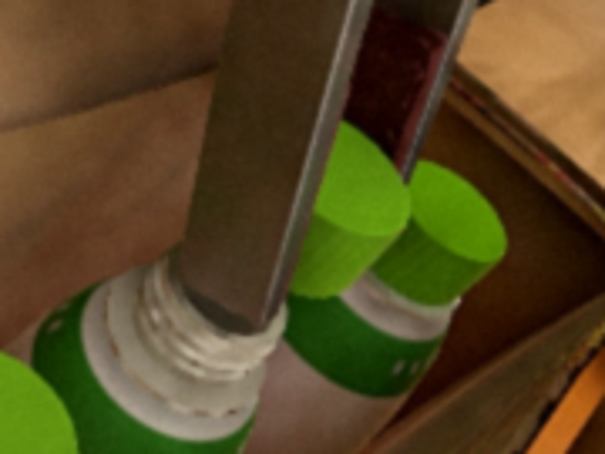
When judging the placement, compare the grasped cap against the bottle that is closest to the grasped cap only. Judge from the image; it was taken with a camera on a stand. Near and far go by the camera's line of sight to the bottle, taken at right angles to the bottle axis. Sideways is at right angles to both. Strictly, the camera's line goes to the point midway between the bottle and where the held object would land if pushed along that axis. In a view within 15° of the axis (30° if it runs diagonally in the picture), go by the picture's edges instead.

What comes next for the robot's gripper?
Move the grasped cap 11 mm towards the camera. Then slide it straight on.

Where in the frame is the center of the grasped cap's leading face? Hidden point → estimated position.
(283, 227)

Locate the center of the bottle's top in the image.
(227, 288)

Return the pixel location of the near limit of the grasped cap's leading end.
(248, 268)

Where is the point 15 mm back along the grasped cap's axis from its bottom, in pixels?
(332, 171)

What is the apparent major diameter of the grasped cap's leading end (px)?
176 px

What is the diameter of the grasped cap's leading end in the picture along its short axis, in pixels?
100 px

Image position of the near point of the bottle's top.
(197, 323)

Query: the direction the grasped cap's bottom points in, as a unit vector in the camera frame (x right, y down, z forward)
[-0.39, 0.58, 0.72]

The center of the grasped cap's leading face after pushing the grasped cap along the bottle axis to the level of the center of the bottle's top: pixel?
(253, 261)
